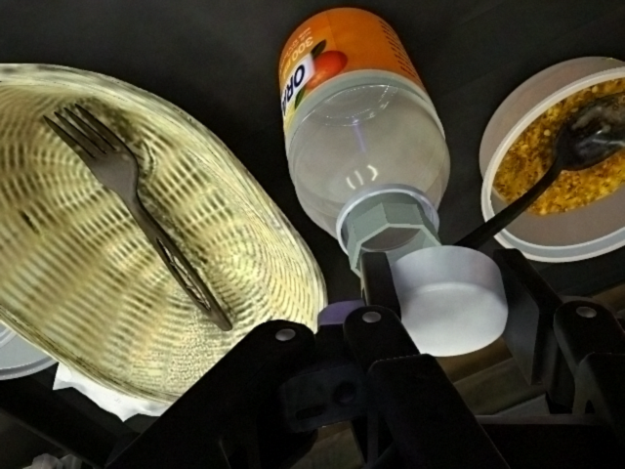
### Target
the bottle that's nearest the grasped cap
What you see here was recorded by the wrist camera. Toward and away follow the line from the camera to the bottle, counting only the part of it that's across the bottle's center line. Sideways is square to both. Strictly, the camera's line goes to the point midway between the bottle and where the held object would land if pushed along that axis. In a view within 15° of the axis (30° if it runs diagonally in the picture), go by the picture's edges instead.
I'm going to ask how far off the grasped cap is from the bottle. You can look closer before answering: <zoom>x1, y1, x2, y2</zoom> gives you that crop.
<zoom>310, 90, 590, 370</zoom>
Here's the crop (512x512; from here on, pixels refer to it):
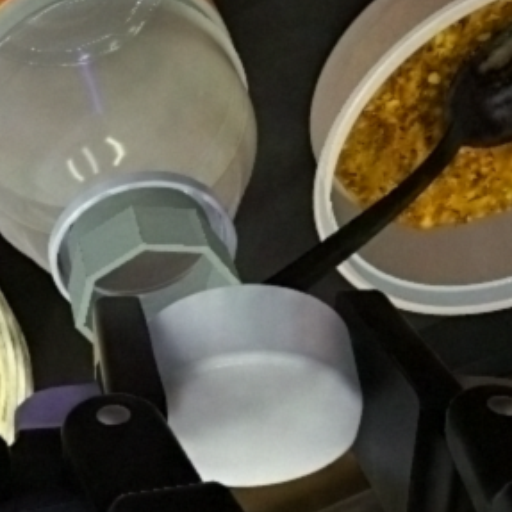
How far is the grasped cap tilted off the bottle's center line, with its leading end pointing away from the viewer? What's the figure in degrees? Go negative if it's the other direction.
-3
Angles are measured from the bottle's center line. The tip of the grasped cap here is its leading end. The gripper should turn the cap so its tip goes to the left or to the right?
So the tip goes to the left.
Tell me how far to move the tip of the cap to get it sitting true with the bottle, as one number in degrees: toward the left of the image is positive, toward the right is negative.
11°
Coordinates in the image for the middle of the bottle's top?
[158, 306]
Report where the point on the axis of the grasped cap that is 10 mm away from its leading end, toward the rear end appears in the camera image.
[246, 407]
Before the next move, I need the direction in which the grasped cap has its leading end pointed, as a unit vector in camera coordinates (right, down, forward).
[0.06, -0.72, 0.69]
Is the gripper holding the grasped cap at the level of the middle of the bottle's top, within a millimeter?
no
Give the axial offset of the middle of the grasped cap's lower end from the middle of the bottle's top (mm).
15.1 mm
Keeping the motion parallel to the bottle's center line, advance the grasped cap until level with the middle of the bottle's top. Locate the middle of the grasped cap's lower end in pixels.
[215, 293]
